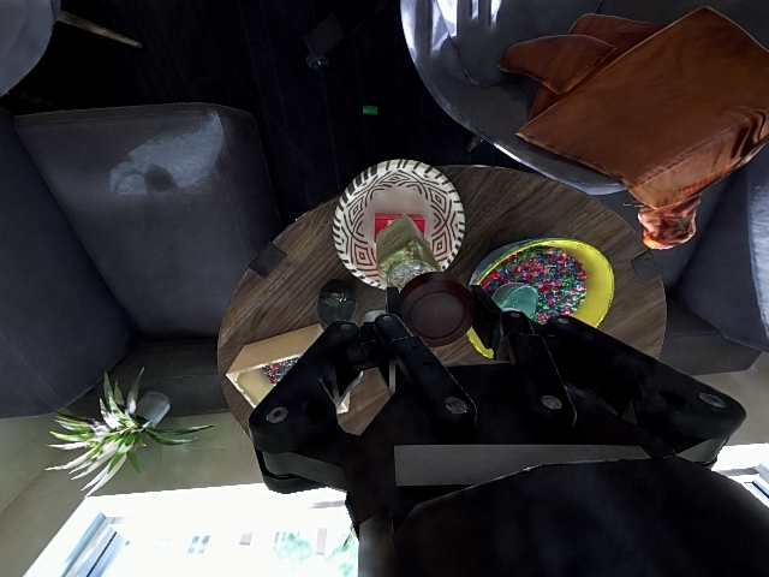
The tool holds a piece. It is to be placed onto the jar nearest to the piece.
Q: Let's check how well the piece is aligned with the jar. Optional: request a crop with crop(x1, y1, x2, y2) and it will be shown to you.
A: crop(340, 210, 500, 370)
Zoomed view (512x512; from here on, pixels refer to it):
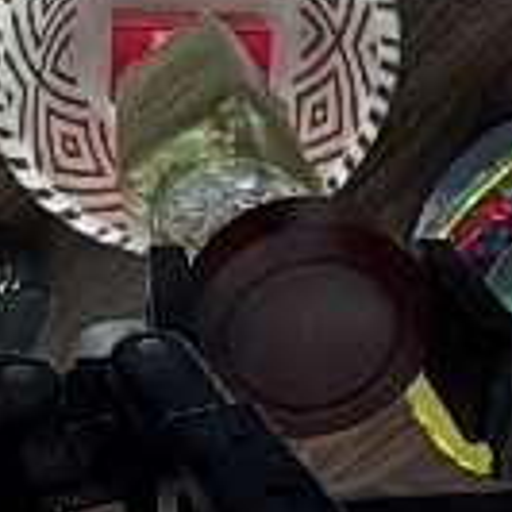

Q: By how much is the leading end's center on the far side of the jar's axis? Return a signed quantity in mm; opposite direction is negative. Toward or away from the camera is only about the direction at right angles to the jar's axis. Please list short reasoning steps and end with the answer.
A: Leading end at x=297, y=303, jar at x=233, y=234
Gap along the axis ≈ 41.5 mm
Pushed straight on, it lands at x=264, y=207
Its miss has a component of 16.6 px to the near side
Scale that way ≈ 3.82 px/mm
Offset = 16.6 / 3.82 = 4.3 mm
Final answer: -4.3
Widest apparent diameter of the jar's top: 165 px
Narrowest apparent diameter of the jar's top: 143 px
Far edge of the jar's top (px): x=255, y=301
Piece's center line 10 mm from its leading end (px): x=308, y=332
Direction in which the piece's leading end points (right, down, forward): [-0.03, -0.47, 0.88]
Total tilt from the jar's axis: 0°
